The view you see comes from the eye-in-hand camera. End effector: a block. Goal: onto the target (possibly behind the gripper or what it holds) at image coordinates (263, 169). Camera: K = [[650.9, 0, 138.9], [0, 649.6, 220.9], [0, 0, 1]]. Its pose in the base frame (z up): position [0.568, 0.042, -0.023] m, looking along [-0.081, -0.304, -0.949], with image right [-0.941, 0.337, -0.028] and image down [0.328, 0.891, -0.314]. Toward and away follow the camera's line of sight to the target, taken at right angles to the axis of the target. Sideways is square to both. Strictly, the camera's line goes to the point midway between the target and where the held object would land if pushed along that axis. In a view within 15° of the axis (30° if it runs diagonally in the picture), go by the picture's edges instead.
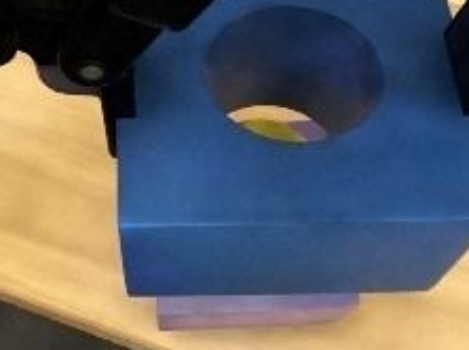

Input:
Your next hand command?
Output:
Swing the block's tail end 4° right and 8° toward the camera, pivoting on its leading end. Move the block 1.55 cm away from the camera. Then slide it straight on.
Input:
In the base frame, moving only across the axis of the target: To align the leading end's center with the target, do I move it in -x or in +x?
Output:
-x
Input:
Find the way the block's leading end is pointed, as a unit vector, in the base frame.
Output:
[0.05, 0.15, -0.99]
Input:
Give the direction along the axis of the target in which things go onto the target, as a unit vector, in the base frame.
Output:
[0.00, 0.00, -1.00]
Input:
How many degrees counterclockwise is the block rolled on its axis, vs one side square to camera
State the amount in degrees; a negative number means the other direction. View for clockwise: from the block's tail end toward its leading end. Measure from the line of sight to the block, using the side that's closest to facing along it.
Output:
18
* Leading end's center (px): (267,162)
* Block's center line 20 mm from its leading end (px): (279,118)
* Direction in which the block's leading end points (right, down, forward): [0.03, 0.46, 0.89]
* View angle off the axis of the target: 24°
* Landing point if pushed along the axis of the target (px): (248,210)
